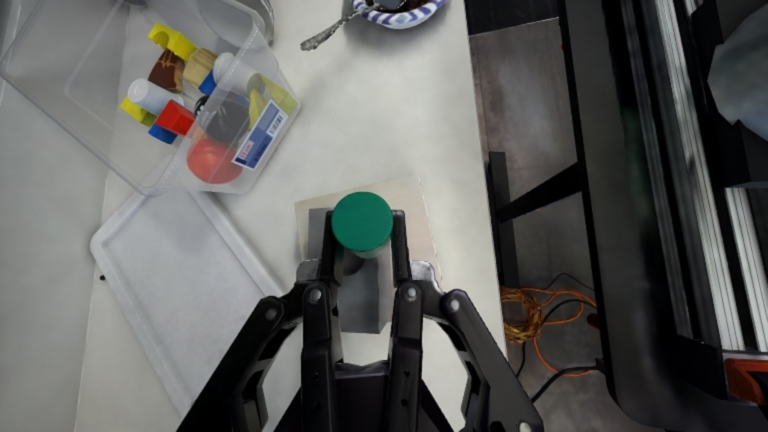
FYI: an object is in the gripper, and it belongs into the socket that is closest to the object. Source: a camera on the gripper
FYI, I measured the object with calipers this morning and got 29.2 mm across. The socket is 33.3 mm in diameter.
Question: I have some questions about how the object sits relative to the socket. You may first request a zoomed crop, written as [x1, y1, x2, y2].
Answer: [280, 170, 440, 330]
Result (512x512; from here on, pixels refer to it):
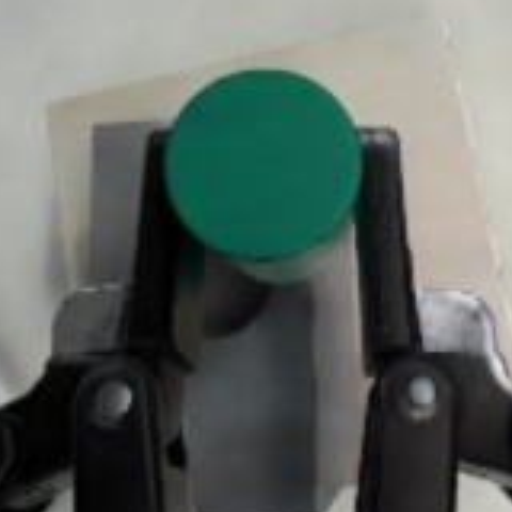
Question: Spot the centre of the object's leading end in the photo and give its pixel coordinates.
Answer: [281, 217]
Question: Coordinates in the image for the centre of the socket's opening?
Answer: [206, 266]
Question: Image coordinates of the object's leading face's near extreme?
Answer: [346, 221]
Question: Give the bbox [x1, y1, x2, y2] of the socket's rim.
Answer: [140, 196, 274, 339]
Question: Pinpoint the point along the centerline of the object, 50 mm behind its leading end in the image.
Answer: [267, 175]
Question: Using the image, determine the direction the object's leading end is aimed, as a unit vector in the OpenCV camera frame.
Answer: [-0.02, 0.23, 0.97]
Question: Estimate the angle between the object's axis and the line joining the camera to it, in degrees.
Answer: 8°
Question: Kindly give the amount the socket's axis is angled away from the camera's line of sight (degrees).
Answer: 21°
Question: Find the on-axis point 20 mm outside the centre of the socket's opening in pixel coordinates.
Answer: [171, 268]
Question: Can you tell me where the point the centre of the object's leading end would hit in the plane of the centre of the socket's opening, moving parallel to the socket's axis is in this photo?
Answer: [287, 218]
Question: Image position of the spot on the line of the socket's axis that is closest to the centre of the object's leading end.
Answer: [197, 267]
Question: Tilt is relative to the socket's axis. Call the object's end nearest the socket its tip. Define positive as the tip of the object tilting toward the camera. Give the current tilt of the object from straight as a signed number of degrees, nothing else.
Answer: -13
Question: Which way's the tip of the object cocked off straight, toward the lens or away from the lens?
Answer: Away
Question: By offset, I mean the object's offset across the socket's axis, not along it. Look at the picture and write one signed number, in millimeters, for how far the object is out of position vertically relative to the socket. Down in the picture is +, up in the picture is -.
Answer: -12.0 mm
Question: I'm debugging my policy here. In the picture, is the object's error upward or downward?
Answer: Upward
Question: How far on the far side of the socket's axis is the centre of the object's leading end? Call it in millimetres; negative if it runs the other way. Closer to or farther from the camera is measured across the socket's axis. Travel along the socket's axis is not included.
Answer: -19.0
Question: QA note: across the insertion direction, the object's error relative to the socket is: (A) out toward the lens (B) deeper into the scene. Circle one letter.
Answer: A
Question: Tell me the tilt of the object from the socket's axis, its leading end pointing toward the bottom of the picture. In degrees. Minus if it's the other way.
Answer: 6
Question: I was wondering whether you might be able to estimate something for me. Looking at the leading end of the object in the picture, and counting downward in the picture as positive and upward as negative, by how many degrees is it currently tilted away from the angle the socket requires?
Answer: +6°
